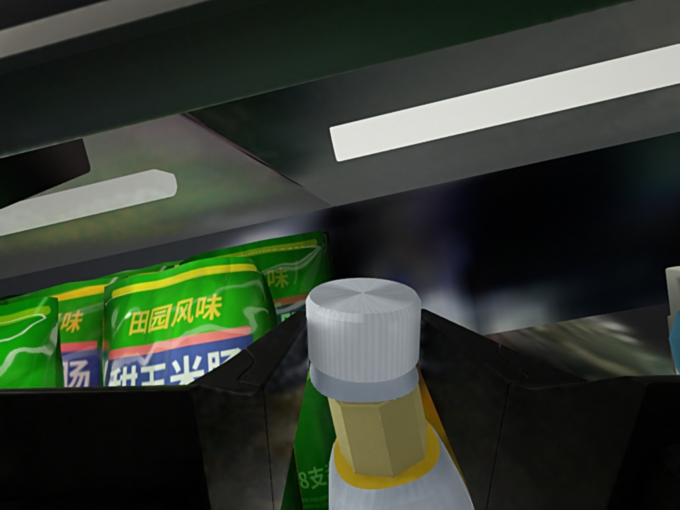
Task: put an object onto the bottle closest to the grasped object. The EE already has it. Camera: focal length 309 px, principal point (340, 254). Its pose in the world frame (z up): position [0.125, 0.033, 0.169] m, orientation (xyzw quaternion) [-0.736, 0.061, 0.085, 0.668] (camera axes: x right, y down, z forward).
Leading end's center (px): (362, 366)
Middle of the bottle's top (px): (371, 380)
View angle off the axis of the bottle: 62°
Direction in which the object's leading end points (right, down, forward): [0.01, 0.98, 0.21]
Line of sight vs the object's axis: 58°
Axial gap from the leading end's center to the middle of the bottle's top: 5.6 mm
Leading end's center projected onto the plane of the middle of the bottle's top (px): (365, 382)
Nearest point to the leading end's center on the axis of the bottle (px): (368, 365)
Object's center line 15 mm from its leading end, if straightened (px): (353, 324)

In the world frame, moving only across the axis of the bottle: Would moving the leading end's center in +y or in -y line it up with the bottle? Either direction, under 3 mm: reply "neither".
neither

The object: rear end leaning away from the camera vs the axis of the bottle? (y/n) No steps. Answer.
No

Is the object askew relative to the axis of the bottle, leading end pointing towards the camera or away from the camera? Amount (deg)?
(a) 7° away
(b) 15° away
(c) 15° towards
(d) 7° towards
a

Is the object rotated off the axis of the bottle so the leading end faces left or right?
Left

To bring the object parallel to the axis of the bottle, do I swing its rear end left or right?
Left

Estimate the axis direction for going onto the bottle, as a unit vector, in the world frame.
[0.00, 0.00, -1.00]

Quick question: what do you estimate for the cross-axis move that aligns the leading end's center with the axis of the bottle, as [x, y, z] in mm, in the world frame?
[1.9, 0.3, 0.0]

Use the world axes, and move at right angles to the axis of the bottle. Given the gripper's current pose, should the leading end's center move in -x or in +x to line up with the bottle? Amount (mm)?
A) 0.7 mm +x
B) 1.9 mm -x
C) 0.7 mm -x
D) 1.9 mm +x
D

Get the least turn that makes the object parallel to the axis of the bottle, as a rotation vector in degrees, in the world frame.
[-6, -11, 0]
